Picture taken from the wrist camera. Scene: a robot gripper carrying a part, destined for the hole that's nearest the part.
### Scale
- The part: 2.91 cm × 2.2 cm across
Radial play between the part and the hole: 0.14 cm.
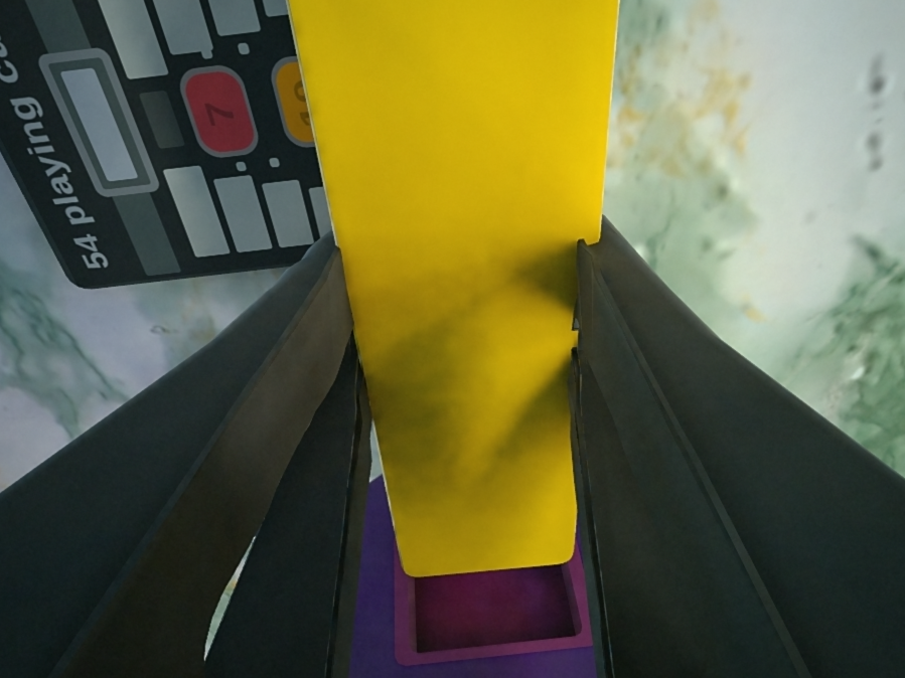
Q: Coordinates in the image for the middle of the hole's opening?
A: x=489, y=583

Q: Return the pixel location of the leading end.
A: x=482, y=519

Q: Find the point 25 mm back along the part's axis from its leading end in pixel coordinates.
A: x=476, y=426

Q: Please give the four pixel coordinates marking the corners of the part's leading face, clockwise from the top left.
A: x=402, y=478, x=550, y=464, x=573, y=566, x=404, y=582

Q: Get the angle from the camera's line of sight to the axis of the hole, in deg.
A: 31

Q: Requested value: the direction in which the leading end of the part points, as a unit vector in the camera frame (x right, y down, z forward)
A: [0.08, 0.76, 0.65]

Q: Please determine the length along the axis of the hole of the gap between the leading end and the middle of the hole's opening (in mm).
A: 18.5

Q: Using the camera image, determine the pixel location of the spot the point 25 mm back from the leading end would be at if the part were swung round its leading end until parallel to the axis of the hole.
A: x=472, y=424

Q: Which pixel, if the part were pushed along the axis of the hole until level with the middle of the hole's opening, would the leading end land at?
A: x=488, y=575

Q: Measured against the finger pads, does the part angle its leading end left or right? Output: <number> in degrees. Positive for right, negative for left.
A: 0

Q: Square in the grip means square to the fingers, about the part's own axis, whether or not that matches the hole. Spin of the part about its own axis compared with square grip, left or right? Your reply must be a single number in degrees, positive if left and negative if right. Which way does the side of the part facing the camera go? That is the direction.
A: -6

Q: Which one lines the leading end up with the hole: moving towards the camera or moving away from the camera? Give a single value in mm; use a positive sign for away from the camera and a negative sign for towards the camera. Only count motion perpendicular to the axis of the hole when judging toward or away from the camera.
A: -1.6

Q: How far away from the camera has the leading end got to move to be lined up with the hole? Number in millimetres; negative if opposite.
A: -1.6

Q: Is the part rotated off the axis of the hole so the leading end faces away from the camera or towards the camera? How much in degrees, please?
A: 1° away

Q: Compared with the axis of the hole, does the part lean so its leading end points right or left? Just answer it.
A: left

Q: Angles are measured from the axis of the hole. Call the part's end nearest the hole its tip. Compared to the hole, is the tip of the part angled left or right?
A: Left.

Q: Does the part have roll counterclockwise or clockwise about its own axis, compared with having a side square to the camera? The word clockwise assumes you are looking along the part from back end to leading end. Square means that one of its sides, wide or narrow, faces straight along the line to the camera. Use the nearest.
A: counterclockwise
